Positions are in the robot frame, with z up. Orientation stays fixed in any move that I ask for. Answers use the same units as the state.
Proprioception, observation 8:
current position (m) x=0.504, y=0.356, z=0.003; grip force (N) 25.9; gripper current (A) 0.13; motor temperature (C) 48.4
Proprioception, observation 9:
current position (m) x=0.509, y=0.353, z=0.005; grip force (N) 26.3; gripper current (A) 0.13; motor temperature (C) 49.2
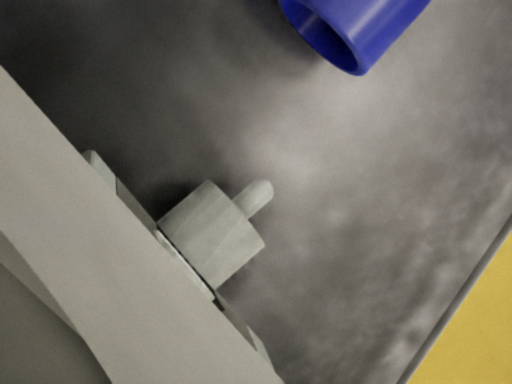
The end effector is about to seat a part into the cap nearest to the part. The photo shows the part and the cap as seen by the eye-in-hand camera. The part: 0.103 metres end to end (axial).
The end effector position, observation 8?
x=0.504, y=0.356, z=0.003
